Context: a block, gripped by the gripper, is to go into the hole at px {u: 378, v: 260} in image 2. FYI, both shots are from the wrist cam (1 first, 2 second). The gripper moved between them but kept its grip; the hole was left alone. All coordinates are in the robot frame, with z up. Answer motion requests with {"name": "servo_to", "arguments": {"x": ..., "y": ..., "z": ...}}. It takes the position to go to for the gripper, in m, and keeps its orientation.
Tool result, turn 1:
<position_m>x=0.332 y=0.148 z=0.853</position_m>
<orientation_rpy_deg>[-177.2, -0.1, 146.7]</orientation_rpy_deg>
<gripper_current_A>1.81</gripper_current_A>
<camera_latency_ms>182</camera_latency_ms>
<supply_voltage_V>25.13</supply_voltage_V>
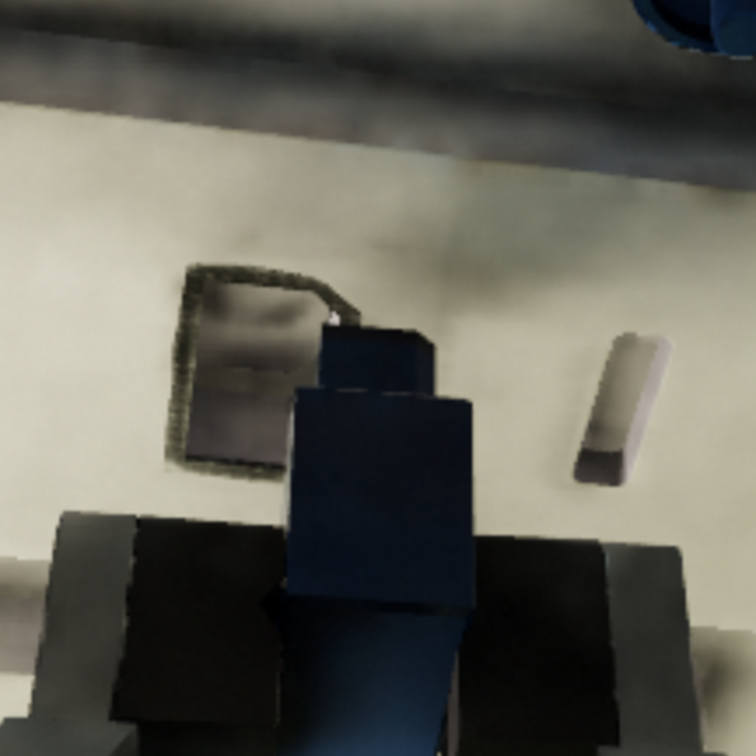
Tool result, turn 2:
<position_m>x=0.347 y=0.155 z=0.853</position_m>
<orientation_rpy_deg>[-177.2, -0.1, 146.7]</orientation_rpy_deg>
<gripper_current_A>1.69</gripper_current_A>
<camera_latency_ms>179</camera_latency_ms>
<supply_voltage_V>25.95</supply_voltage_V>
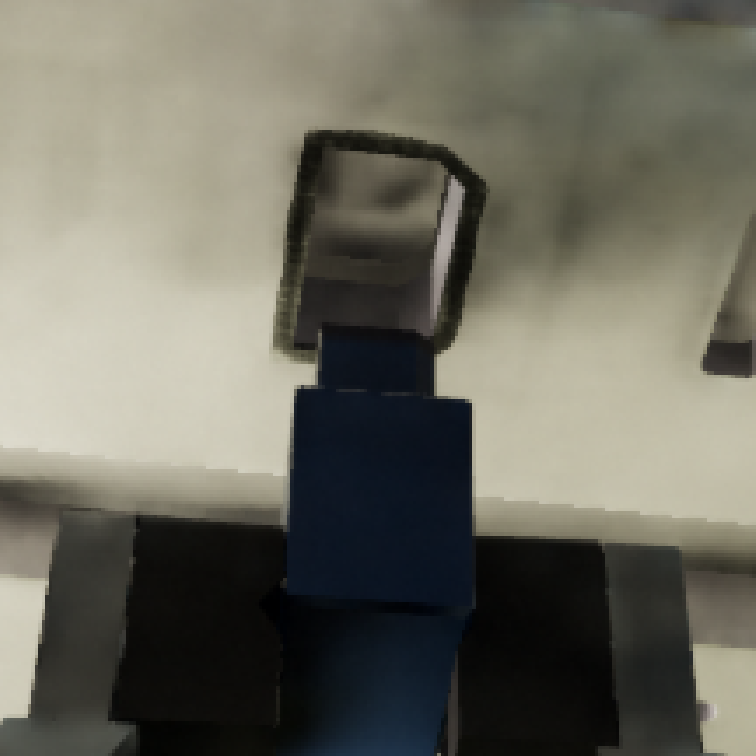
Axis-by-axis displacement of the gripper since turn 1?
x=0.015 y=0.007 z=0.000

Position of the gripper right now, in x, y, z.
x=0.347 y=0.155 z=0.853

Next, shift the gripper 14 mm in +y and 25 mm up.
{"name": "servo_to", "arguments": {"x": 0.347, "y": 0.169, "z": 0.878}}

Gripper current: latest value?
1.69 A

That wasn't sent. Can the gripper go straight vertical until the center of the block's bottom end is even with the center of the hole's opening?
{"name": "servo_to", "arguments": {"x": 0.347, "y": 0.155, "z": 0.841}}
